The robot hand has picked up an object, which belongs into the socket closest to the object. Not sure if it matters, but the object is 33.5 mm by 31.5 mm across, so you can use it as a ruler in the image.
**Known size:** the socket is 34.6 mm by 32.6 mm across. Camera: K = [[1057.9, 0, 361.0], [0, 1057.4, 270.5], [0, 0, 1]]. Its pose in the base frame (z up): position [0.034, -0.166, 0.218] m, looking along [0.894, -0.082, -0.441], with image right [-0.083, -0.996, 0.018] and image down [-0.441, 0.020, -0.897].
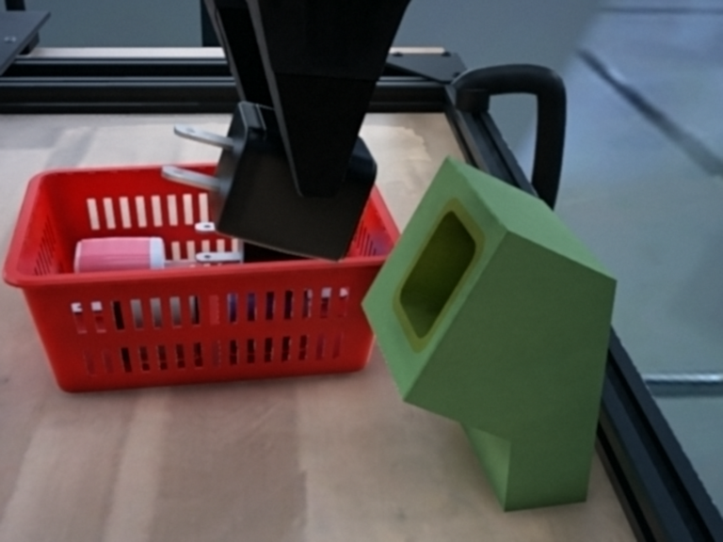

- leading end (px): (354,198)
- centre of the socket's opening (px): (435,273)
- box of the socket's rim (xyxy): [396, 205, 479, 345]
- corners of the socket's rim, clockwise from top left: (449,205), (479,247), (421,345), (396,295)
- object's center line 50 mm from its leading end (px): (188,155)
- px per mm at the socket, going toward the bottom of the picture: 3.3
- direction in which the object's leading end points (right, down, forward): [0.92, 0.22, 0.32]
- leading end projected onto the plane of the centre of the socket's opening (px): (450,241)
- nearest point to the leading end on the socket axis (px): (339,231)
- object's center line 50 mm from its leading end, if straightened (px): (198,129)
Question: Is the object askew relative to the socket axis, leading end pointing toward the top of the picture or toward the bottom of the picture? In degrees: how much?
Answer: up, 8.9°
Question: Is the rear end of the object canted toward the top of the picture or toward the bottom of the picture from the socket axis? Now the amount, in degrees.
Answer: down, 8.9°
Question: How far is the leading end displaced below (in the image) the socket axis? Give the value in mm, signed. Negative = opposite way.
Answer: -11
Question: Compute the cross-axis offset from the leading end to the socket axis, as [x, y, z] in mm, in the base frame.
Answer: [-3.1, 4.5, -9.2]
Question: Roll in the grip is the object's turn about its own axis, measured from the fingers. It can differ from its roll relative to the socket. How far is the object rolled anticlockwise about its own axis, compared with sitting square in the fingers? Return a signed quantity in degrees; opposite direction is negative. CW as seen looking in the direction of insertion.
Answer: -16.4
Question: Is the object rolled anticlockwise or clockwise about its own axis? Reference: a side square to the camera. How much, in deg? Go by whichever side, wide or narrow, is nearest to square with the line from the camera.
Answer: clockwise, 19.3°
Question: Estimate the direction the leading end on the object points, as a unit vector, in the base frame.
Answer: [0.11, -0.94, -0.32]
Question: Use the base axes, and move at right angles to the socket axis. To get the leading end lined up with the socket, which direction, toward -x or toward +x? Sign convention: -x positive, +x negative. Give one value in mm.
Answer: 3
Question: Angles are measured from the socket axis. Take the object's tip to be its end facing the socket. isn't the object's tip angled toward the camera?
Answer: yes
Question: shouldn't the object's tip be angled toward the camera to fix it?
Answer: no
